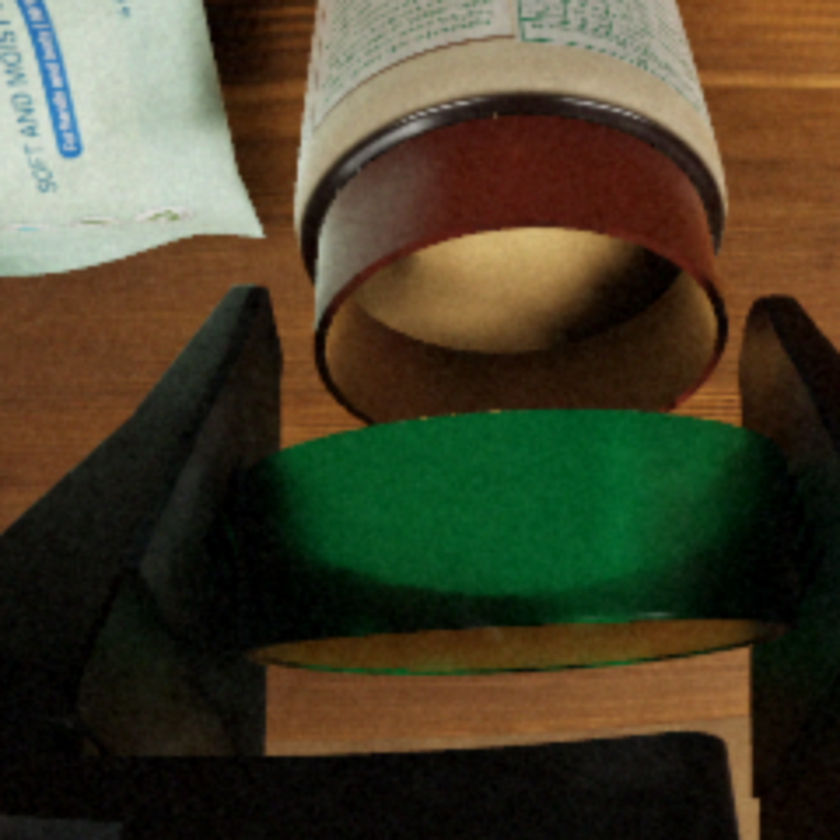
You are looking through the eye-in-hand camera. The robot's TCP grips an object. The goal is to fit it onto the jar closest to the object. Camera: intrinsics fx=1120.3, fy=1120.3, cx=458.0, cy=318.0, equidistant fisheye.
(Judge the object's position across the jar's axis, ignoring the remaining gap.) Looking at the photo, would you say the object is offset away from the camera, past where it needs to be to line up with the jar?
No
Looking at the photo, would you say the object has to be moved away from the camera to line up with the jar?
Yes
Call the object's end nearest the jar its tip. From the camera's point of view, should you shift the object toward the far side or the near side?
The far side
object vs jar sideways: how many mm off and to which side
3 mm, left
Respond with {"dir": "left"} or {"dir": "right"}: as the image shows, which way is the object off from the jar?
{"dir": "left"}
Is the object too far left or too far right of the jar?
left
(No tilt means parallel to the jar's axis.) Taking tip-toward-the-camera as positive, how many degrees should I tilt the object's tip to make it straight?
-14 degrees
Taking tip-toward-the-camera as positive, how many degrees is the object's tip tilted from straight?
14 degrees
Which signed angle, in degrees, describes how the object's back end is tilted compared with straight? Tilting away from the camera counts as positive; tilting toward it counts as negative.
+14°
